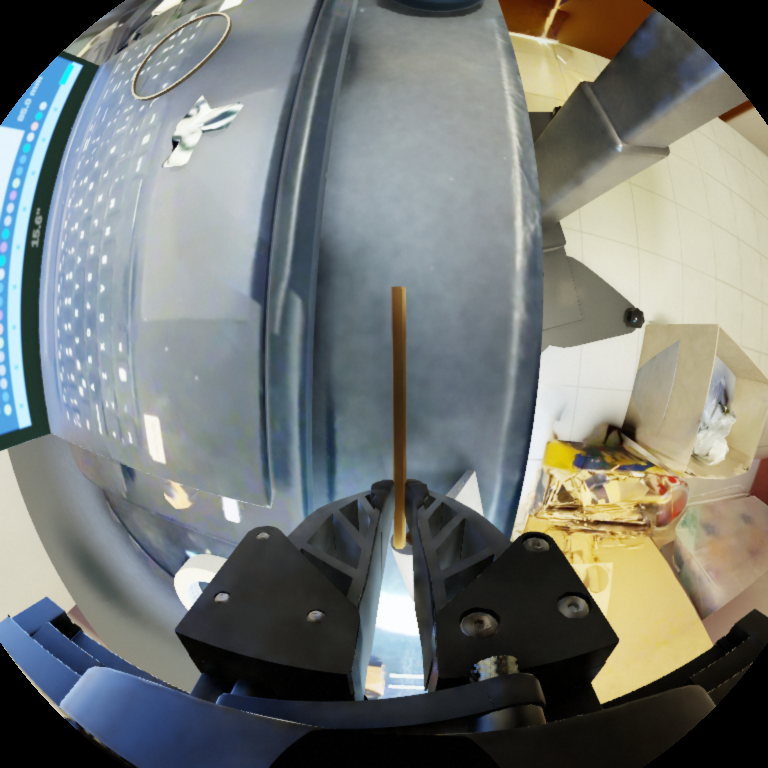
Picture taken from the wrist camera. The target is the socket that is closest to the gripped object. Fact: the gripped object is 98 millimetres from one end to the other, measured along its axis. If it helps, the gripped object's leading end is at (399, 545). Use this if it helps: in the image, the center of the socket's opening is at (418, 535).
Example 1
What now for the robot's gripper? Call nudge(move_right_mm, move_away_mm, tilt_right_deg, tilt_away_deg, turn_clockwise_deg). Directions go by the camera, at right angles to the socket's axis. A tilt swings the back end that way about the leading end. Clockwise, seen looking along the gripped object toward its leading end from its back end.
nudge(8.6, 6.2, -15, 3, 0)
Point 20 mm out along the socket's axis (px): (406, 498)
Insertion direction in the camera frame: [0.28, 0.95, 0.17]
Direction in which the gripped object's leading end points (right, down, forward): [0.02, 0.98, 0.20]
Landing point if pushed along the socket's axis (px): (401, 550)
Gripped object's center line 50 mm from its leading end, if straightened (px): (361, 436)
